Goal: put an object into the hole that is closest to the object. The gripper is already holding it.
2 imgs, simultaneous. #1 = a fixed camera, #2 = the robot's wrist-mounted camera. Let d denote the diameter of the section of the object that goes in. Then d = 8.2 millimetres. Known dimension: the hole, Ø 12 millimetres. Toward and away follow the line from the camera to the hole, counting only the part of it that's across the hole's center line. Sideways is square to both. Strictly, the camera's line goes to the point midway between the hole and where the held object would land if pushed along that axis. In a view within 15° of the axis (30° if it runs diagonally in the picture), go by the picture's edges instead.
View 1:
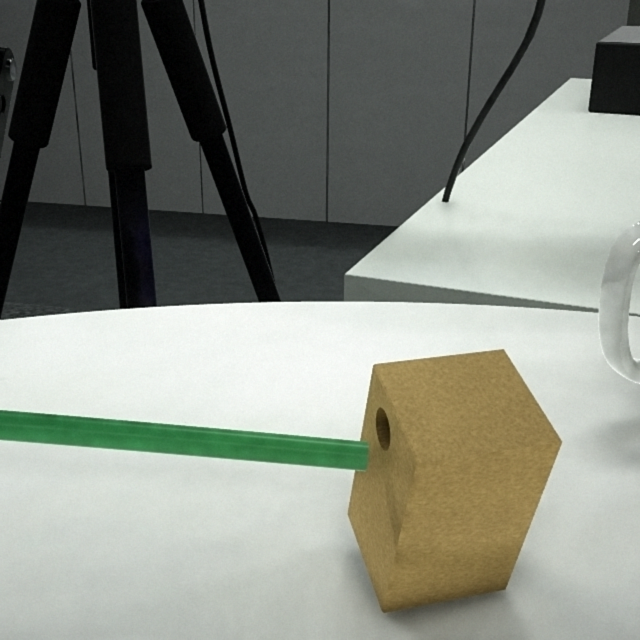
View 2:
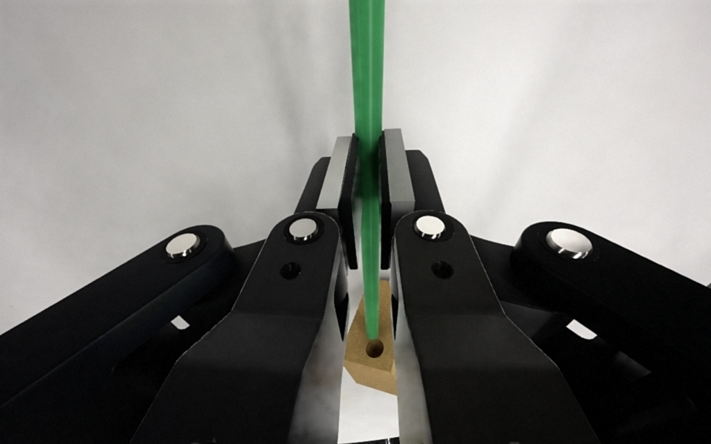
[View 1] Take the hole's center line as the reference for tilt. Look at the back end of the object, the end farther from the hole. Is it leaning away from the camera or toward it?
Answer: Away
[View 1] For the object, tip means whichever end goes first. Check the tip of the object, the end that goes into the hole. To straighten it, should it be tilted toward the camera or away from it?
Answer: Away from it
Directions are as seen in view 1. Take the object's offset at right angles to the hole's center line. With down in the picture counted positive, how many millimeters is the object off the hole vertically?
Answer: 7 mm
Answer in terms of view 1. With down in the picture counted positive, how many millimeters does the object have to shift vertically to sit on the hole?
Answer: -7 mm
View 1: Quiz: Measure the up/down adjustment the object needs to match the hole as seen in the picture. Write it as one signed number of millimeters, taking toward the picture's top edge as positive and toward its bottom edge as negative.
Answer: +7 mm
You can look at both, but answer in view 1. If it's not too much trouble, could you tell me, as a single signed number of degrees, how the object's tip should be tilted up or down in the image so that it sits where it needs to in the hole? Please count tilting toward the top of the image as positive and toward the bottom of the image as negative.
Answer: +12°
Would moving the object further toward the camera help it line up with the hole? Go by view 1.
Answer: Yes
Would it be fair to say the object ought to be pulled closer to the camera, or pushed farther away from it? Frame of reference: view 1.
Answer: pulled
